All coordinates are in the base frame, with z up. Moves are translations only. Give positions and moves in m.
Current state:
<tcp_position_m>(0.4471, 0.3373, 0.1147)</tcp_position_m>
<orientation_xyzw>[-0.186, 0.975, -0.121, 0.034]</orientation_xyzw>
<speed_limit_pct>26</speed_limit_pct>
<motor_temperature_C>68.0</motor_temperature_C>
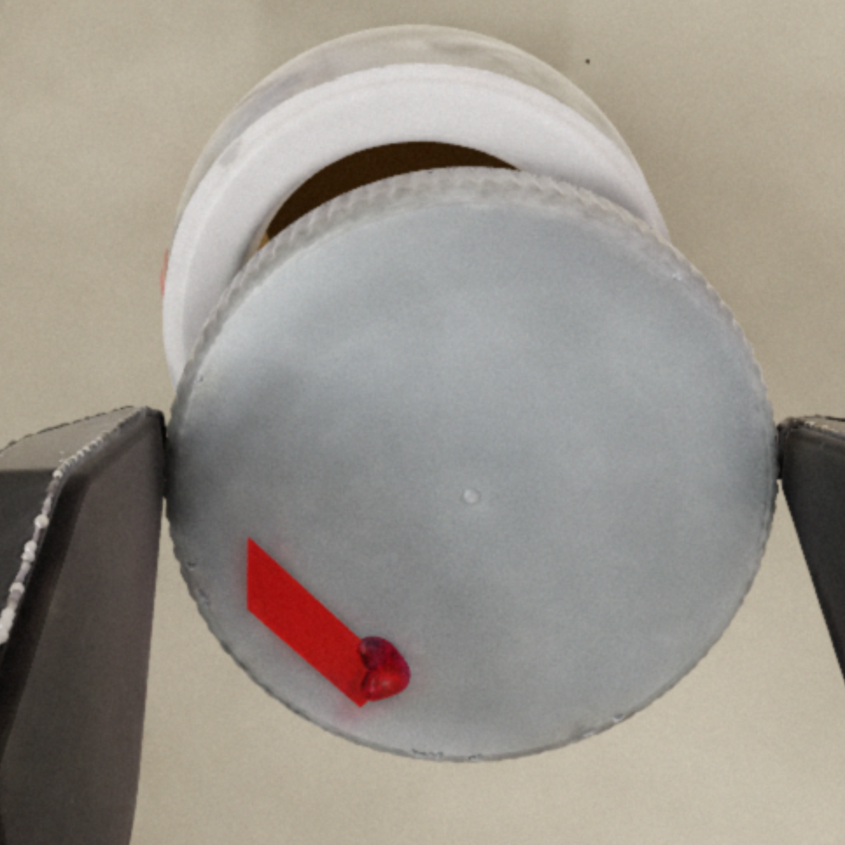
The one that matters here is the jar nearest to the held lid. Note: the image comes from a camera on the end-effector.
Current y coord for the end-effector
0.3373
